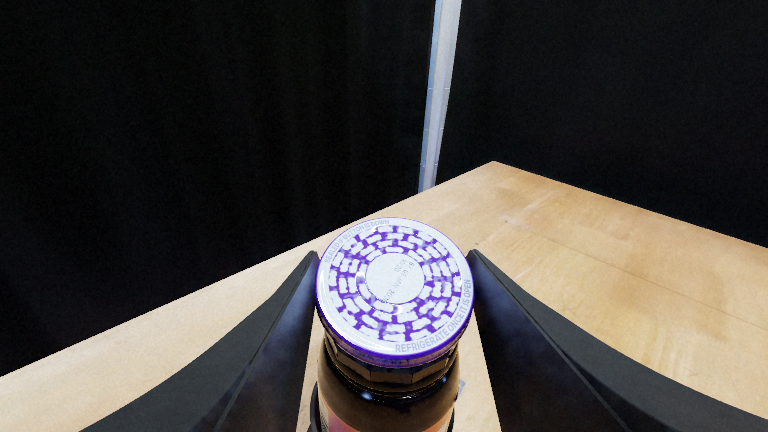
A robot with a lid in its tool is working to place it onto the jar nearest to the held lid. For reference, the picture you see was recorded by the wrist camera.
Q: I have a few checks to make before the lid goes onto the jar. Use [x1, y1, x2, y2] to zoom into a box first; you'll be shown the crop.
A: [280, 110, 540, 370]
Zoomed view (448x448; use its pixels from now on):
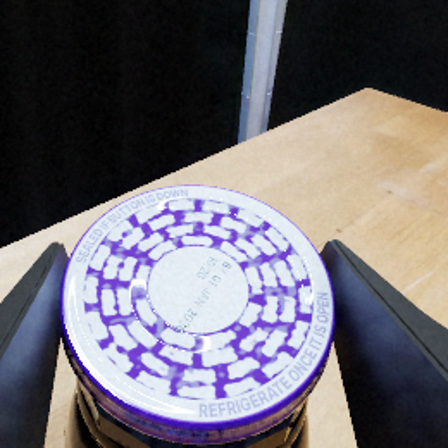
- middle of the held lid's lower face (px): (196, 302)
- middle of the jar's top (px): (194, 347)
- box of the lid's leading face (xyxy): [59, 200, 332, 445]
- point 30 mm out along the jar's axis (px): (203, 256)
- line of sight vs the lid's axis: 30°
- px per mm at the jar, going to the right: 3.8
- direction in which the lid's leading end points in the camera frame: [-0.04, 0.68, 0.74]
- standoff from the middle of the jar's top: 15.2 mm
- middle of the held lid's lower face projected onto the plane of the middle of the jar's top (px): (192, 345)
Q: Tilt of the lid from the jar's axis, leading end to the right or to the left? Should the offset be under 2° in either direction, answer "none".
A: none
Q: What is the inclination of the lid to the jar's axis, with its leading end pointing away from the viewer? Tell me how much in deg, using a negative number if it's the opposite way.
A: 17
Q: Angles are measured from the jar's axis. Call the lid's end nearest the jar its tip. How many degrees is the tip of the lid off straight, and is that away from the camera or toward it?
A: 17°, away from the camera
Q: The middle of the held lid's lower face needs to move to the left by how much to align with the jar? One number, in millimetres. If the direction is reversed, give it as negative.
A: -0.6
